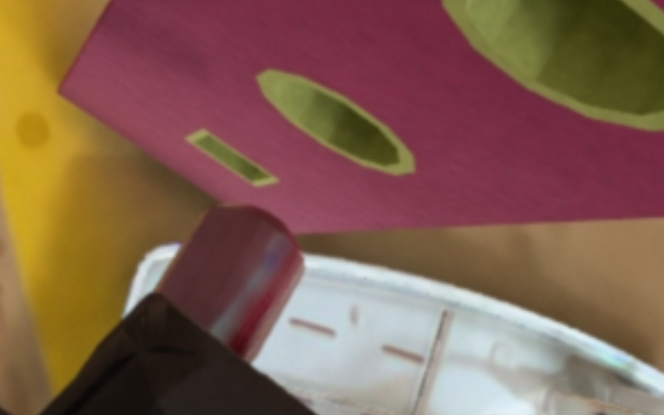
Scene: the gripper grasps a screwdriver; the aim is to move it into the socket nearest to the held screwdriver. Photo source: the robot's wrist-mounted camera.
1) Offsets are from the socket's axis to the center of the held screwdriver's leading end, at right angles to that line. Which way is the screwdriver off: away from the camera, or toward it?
away
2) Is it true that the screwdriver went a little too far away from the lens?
Yes
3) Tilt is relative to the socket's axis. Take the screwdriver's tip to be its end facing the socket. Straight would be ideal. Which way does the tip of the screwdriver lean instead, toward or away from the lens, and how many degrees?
Away from the lens, 16°
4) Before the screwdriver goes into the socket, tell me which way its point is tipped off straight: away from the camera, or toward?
Away
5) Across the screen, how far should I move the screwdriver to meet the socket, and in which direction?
1.5 mm to the right
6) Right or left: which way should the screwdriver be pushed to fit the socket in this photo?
It should be pushed to the right.
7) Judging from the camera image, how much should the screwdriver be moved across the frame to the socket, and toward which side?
1.5 mm toward the right
